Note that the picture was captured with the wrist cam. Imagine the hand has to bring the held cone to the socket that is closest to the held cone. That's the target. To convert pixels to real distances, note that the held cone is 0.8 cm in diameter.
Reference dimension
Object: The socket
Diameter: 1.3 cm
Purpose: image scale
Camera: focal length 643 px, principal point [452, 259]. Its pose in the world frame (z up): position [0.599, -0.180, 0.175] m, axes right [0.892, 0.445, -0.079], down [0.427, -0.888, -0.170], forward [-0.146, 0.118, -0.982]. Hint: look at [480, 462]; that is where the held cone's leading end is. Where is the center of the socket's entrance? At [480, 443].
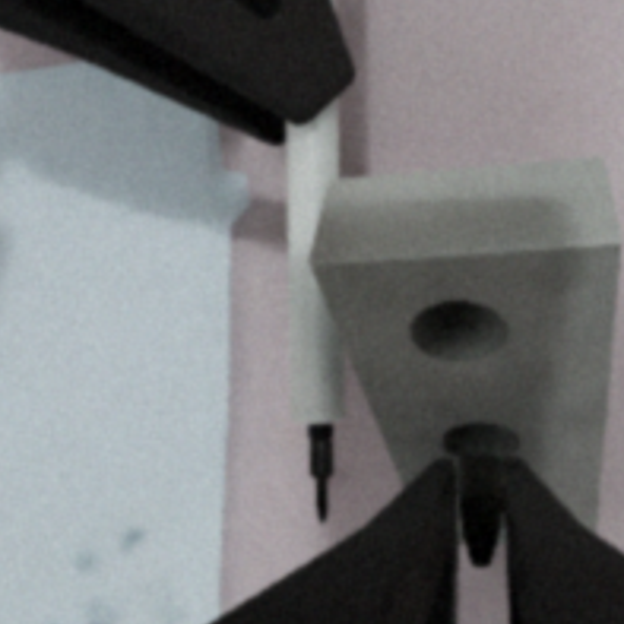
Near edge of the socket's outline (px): [480, 422]
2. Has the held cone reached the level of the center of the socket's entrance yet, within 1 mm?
Yes
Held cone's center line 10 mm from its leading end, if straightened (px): [481, 522]
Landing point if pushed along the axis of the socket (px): [480, 457]
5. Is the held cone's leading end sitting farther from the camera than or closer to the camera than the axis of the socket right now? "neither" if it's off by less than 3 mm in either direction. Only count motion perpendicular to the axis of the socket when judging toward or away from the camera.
Farther
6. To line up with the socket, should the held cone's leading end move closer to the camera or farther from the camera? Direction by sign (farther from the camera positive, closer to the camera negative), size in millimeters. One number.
-5
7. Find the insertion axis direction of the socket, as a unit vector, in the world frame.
[-0.39, 0.73, -0.56]
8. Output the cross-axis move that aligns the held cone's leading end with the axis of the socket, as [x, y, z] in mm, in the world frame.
[-1.1, 2.7, 4.3]
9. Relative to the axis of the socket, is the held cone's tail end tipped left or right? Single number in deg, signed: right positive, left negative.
0
